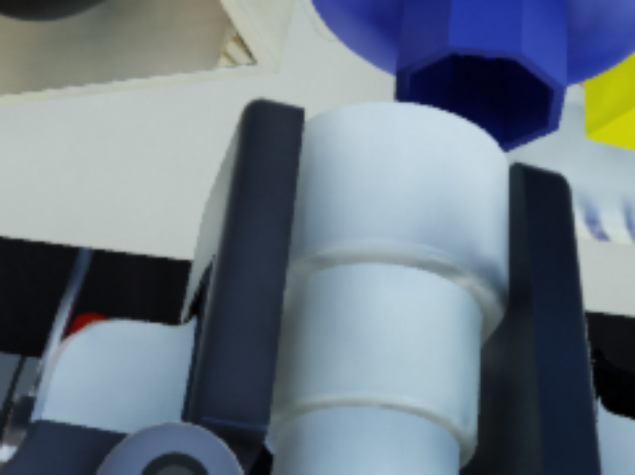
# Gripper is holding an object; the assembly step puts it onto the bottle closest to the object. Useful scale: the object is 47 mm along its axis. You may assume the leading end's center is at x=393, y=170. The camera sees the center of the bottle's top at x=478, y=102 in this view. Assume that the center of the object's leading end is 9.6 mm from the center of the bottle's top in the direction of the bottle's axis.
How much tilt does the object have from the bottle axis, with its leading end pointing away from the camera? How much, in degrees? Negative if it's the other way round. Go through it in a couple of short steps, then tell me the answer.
Leading end at x=393, y=170
30 mm back along its center line: x=371, y=436
If it were straight, that would be at x=359, y=436
The difference has a component of 1.1 px closer to the camera
At about 4.15 px/mm, that's 1.1 / 4.15 = 0.3 mm
Its back end leans asin(0.3 / 30) = 1° that way, so its leading end points farther from the camera
Final answer: 1
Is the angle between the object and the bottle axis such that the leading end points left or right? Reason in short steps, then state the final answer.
Leading end at x=393, y=170
30 mm back along its center line: x=371, y=436
If it were straight, that would be at x=359, y=436
The difference has a component of 11.9 px right
At about 10.21 px/mm, that's 11.9 / 10.21 = 1.2 mm
Its back end leans asin(1.2 / 30) = 2° that way, so its leading end points left
Final answer: Left
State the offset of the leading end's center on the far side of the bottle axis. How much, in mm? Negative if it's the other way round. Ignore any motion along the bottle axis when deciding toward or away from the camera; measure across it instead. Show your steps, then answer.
Leading end at x=393, y=170, bottle at x=478, y=102
Gap along the axis ≈ 9.6 mm
Pushed straight on, it lands at x=401, y=103
Its miss has a component of 8.4 px farther from the camera
Scale that way ≈ 4.87 px/mm
Offset = 8.4 / 4.87 = 1.7 mm
Final answer: 1.7
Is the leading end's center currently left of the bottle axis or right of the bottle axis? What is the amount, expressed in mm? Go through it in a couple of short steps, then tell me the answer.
Leading end at x=393, y=170, bottle at x=478, y=102
Gap along the axis ≈ 9.6 mm
Pushed straight on, it lands at x=401, y=103
Its miss has a component of 76.4 px left
Scale that way ≈ 8.07 px/mm
Offset = 76.4 / 8.07 = 9.5 mm
Final answer: Left, 9.5 mm
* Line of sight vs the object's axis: 57°
